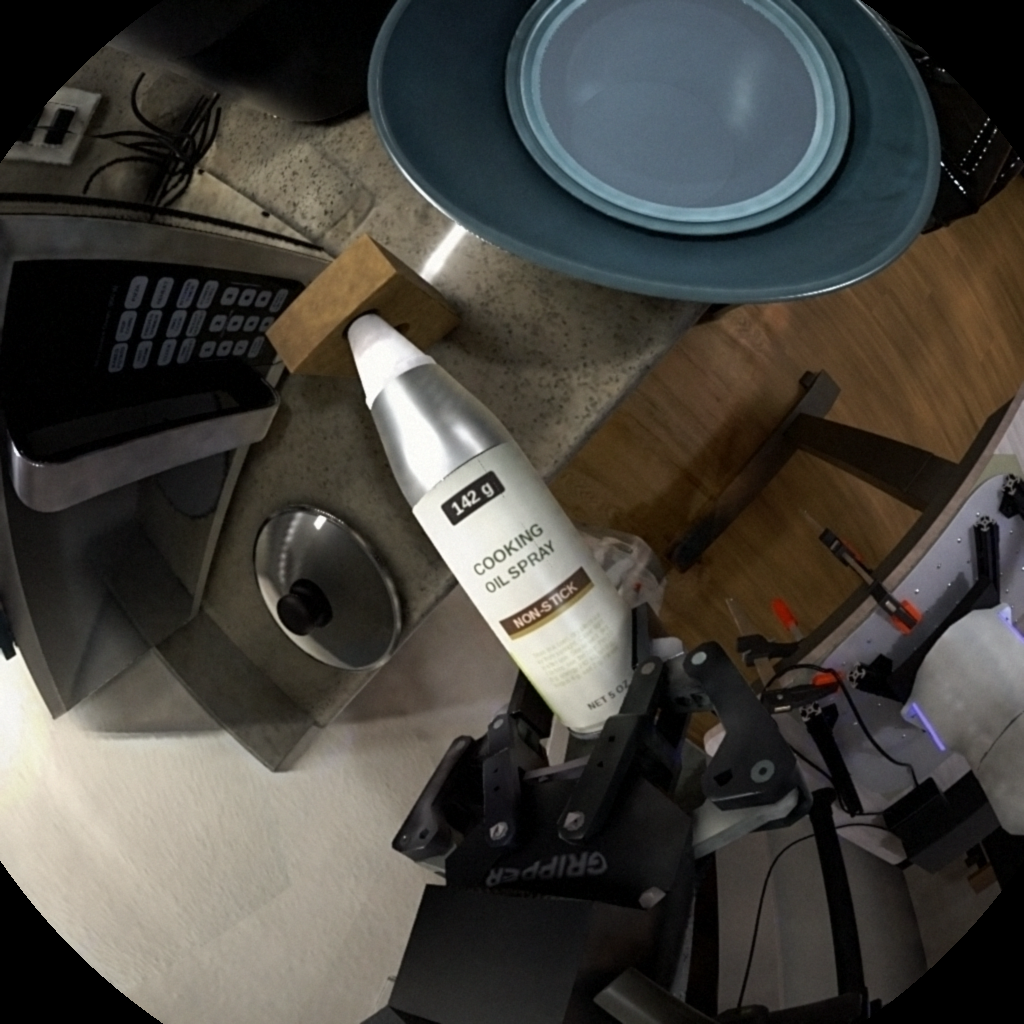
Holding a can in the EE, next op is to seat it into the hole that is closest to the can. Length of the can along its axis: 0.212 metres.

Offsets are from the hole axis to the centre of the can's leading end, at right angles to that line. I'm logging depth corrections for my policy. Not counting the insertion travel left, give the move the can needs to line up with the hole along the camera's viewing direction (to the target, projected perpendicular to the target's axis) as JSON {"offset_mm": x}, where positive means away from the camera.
{"offset_mm": 5.5}

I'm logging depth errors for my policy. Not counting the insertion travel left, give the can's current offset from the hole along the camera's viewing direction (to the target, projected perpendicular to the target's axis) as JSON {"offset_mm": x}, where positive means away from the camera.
{"offset_mm": -5.5}

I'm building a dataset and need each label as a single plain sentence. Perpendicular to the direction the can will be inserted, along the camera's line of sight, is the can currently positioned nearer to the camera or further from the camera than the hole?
It is positioned nearer to the camera.

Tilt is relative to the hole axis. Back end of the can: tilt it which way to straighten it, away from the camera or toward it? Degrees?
Away from the camera, 9°

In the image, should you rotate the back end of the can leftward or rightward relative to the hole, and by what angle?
Rightward, 2°

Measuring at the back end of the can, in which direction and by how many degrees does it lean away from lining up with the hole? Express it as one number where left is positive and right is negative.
+2°

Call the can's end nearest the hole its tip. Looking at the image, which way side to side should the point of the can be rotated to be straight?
Left
